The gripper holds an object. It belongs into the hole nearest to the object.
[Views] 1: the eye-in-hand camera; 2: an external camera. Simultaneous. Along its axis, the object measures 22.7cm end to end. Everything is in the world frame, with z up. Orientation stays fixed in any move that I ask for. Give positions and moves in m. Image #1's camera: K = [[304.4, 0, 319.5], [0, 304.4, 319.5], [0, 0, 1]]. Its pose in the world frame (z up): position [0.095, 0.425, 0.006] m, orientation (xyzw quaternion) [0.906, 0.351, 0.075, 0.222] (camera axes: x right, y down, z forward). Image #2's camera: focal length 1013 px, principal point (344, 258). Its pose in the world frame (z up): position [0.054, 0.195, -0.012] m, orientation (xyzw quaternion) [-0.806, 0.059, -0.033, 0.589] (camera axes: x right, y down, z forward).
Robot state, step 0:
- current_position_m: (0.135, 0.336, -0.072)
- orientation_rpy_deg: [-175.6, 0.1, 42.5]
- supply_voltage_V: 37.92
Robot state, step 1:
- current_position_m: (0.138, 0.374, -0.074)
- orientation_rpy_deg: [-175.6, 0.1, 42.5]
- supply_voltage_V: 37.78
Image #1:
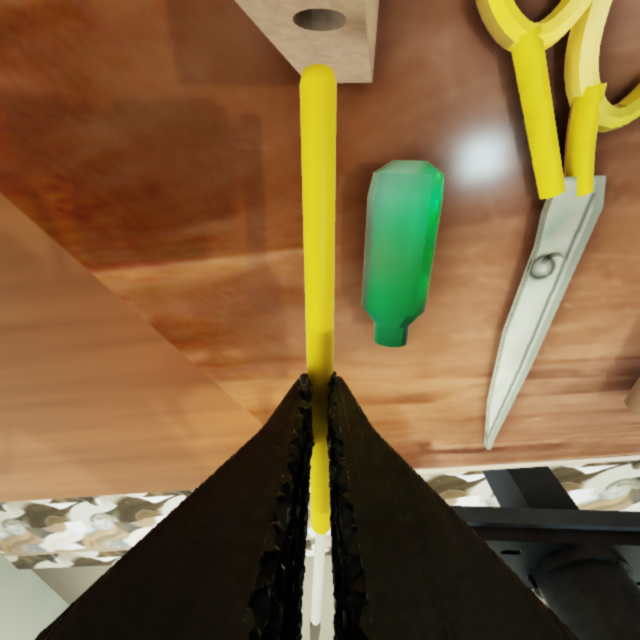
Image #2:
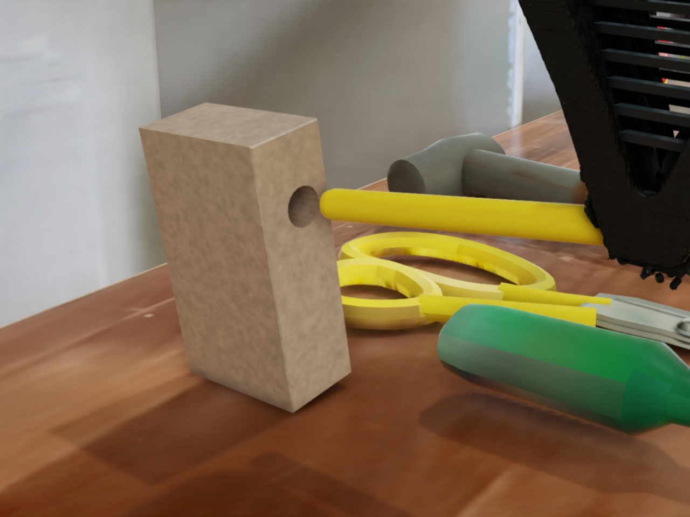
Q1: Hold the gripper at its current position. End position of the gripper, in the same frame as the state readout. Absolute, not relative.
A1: (0.138, 0.374, -0.074)
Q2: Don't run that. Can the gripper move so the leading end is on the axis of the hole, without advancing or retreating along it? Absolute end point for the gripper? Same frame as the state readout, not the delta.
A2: (0.138, 0.374, -0.076)
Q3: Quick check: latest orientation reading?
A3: [-175.6, 0.1, 42.5]
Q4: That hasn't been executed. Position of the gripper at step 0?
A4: (0.135, 0.336, -0.072)
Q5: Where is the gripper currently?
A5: (0.138, 0.374, -0.074)
